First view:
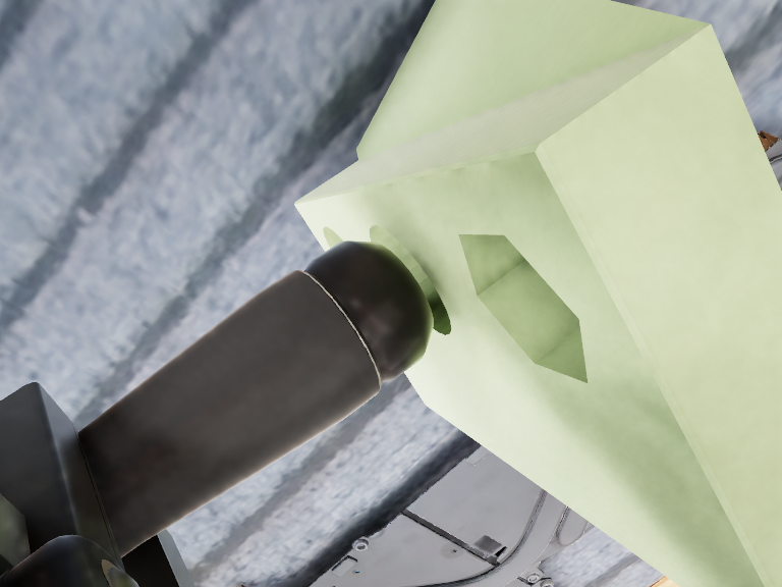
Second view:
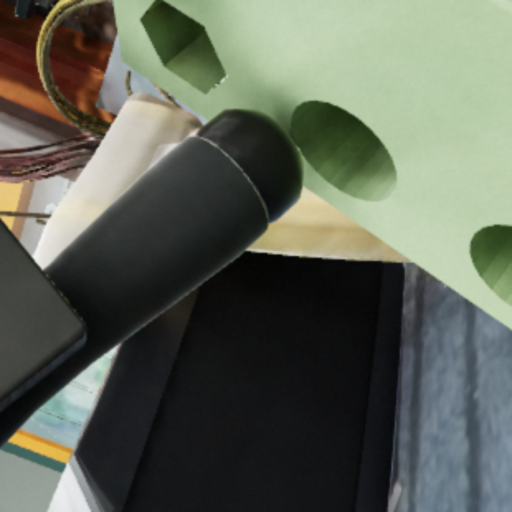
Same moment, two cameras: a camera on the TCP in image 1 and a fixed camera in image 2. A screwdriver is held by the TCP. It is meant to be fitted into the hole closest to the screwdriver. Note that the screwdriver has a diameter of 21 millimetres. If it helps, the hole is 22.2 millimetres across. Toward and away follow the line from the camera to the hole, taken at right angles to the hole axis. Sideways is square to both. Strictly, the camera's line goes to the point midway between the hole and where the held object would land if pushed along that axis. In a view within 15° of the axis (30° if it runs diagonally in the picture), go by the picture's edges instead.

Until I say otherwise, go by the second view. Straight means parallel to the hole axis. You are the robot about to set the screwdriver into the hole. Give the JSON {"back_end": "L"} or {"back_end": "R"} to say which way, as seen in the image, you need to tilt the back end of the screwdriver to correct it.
{"back_end": "R"}
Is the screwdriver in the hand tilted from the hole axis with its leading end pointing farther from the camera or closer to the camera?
closer
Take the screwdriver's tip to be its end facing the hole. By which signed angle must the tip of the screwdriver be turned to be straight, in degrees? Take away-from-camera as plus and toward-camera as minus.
+4°
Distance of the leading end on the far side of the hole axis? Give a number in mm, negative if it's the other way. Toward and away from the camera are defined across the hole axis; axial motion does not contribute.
6.5
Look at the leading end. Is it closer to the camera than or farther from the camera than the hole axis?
farther
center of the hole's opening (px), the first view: (408, 281)
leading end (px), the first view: (406, 282)
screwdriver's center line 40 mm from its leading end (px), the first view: (167, 448)
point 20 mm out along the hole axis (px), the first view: (311, 351)
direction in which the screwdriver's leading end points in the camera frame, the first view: [0.78, -0.54, 0.32]
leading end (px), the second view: (278, 140)
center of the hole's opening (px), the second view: (342, 152)
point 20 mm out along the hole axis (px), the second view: (270, 230)
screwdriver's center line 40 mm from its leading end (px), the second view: (102, 288)
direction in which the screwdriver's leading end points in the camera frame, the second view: [0.71, -0.58, 0.41]
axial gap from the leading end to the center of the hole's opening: 3.3 mm
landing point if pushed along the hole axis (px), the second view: (290, 129)
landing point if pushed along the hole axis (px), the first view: (423, 270)
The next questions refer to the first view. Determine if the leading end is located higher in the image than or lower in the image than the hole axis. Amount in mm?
0.0 mm
